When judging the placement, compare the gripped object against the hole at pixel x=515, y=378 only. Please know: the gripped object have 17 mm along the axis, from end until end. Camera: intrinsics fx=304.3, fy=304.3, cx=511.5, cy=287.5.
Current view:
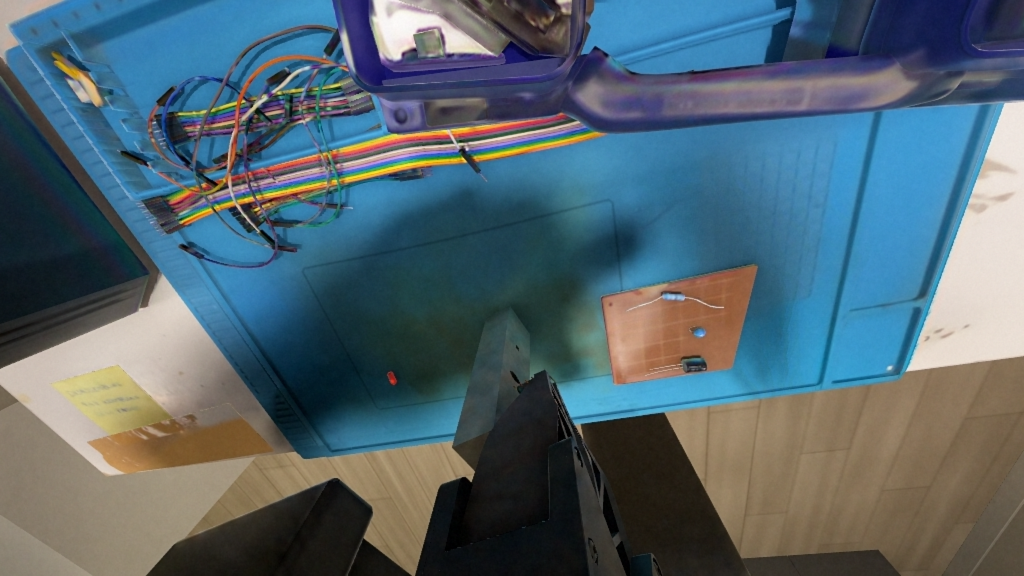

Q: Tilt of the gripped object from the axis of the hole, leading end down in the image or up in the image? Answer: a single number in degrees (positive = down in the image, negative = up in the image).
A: +2

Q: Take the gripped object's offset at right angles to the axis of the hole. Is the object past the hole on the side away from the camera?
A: No

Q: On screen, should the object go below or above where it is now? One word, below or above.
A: above

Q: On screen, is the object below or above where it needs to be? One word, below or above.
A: below

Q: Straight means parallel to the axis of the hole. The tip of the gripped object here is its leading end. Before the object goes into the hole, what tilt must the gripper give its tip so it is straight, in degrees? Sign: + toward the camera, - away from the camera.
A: -8°

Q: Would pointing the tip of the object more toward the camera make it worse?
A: Yes
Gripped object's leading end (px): x=517, y=392
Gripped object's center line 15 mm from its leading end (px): x=546, y=377
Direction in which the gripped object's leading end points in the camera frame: [-0.87, 0.48, 0.11]
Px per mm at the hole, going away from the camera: 0.8
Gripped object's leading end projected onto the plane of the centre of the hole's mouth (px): x=516, y=393
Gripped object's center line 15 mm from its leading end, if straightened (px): x=546, y=379
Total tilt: 9°
